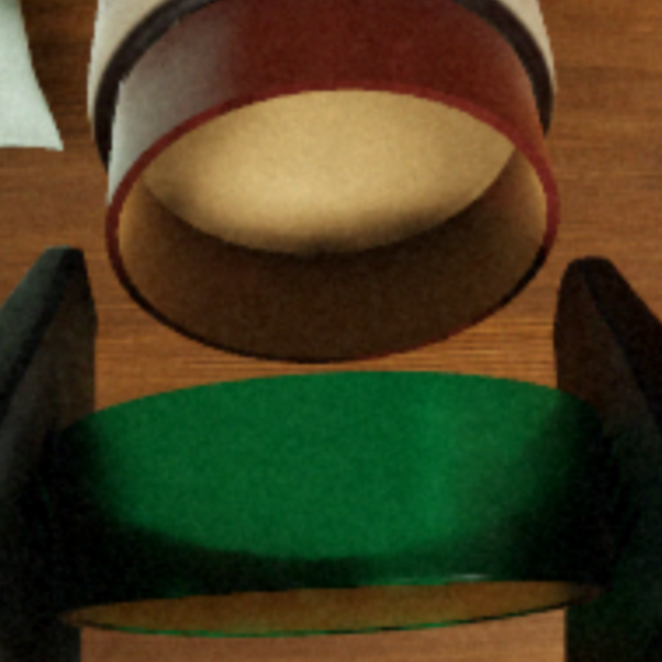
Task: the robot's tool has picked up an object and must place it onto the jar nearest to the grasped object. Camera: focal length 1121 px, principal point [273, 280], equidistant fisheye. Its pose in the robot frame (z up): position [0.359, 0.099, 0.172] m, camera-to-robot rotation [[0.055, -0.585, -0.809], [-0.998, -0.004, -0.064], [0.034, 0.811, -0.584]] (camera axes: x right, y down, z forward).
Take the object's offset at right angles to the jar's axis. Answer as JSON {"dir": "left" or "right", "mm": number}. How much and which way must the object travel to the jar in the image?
{"dir": "right", "mm": 2.8}
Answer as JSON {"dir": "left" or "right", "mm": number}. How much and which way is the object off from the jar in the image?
{"dir": "left", "mm": 2.8}
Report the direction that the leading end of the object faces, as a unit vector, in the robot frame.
[0.24, 0.01, -0.97]
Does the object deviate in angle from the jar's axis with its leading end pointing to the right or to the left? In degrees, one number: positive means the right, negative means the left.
1
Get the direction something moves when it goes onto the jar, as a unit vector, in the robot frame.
[0.00, 0.00, -1.00]
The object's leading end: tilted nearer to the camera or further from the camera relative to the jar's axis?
Nearer
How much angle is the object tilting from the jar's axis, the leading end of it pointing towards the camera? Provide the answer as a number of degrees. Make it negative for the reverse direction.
14
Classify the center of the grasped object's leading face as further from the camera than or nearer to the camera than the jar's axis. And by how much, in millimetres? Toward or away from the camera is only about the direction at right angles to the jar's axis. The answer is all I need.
Further, 8.5 mm
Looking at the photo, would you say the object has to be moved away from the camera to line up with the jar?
No
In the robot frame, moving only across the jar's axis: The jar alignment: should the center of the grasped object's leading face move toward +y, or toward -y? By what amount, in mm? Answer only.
-y, 1.6 mm
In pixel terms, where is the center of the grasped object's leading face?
[327, 451]
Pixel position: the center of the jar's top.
[334, 245]
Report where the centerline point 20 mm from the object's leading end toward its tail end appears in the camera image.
[335, 613]
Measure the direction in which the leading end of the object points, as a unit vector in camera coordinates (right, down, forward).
[-0.03, -0.93, 0.38]
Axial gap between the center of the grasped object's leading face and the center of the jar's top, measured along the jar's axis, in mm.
25.3 mm
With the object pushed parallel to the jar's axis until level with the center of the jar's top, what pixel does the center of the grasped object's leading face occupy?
[316, 284]
